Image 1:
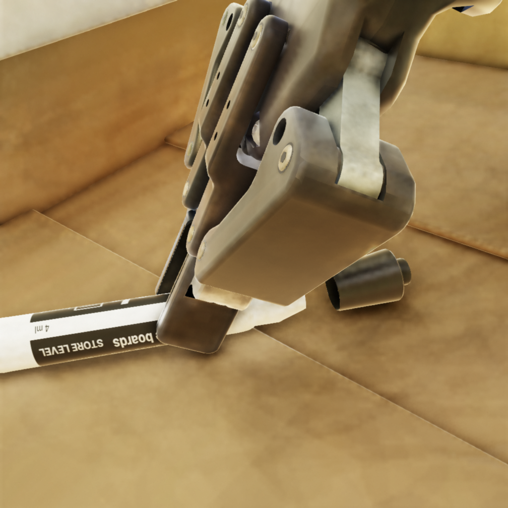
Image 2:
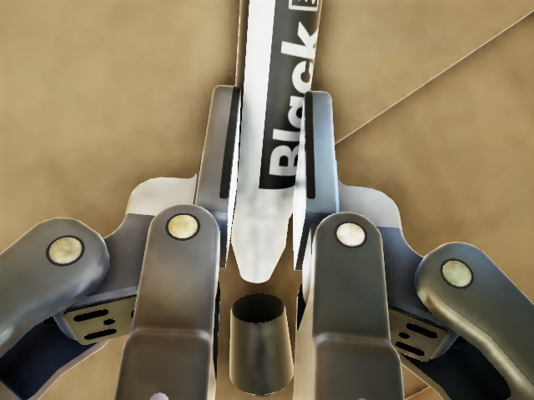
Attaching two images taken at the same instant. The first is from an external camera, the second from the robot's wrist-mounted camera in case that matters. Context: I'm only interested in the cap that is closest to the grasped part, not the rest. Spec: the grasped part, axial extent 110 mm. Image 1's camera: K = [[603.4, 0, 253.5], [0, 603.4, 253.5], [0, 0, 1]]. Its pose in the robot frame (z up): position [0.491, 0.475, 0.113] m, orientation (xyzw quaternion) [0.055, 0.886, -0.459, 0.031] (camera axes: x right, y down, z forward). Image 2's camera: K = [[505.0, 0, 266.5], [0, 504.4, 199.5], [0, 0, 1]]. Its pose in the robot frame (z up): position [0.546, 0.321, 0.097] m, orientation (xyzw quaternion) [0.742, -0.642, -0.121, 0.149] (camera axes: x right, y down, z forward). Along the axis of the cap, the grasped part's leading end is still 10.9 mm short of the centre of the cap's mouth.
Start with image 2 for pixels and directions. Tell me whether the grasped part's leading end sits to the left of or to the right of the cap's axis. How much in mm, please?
0.2 mm left

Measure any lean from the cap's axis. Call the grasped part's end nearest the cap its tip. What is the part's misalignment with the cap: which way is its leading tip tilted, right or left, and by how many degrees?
Left, 7 degrees

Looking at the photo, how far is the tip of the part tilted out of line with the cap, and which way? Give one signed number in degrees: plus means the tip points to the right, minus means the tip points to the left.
-7°

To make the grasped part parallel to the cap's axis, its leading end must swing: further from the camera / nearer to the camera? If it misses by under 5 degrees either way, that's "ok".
ok
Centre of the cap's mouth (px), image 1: [333, 289]
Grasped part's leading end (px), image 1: [303, 297]
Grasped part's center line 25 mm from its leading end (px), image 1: [233, 308]
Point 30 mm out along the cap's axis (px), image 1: [251, 311]
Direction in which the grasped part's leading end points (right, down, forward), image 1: [0.99, -0.15, 0.05]
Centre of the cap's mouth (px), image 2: [258, 308]
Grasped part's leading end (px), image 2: [255, 275]
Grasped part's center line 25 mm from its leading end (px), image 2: [263, 189]
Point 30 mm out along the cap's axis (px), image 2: [252, 210]
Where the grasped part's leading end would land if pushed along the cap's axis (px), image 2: [257, 309]
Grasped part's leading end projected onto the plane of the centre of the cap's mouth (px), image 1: [333, 289]

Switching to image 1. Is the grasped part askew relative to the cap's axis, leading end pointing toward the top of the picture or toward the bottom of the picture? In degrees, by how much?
6 degrees down
